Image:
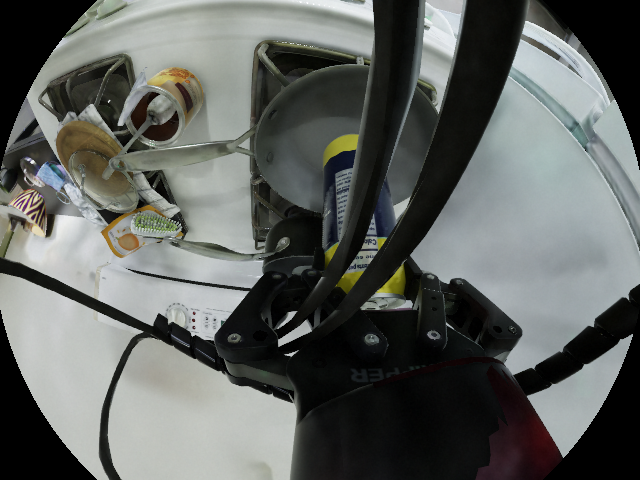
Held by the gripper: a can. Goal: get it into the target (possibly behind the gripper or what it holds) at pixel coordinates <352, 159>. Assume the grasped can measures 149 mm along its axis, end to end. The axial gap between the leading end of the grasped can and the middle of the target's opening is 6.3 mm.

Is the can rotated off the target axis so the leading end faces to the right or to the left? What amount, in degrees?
right, 1°

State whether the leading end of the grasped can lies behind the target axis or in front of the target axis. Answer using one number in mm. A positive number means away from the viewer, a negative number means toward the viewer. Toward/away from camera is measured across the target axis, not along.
-14.8

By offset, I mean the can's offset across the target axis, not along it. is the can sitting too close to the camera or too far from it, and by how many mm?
too close to the camera, 14.8 mm

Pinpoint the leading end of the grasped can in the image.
(351, 152)

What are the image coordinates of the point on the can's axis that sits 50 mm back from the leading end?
(356, 189)

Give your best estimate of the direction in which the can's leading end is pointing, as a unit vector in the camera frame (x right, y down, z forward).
[0.01, -0.88, 0.47]

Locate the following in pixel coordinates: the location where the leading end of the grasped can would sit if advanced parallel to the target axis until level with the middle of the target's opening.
(350, 148)
